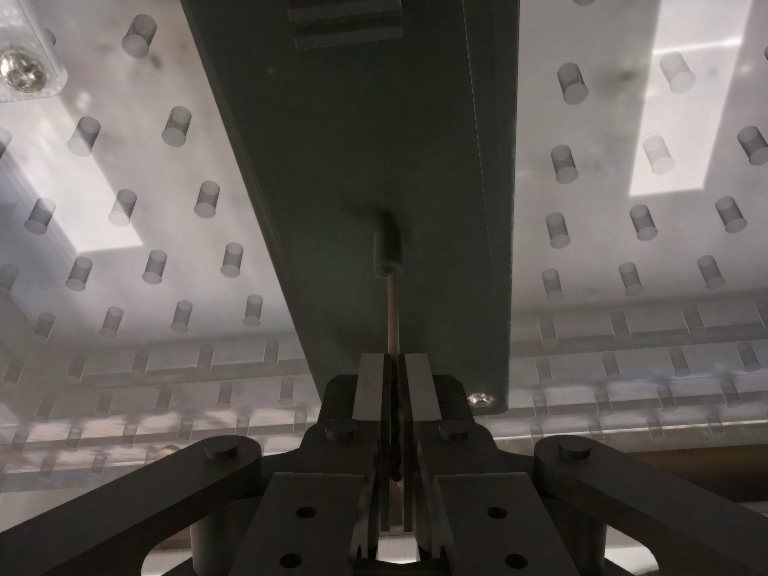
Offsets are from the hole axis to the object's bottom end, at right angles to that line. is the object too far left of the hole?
no

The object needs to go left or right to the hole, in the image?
Left

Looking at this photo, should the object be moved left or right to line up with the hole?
It should be moved left.

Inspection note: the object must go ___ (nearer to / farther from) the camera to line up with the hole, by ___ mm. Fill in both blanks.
Farther from, 5.5 mm

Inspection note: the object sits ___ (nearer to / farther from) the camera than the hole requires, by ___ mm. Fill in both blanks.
Nearer to, 5.5 mm

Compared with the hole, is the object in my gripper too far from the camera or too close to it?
It's too close to the camera.

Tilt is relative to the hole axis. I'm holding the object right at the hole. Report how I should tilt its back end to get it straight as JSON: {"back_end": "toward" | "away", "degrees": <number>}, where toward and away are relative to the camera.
{"back_end": "away", "degrees": 7}
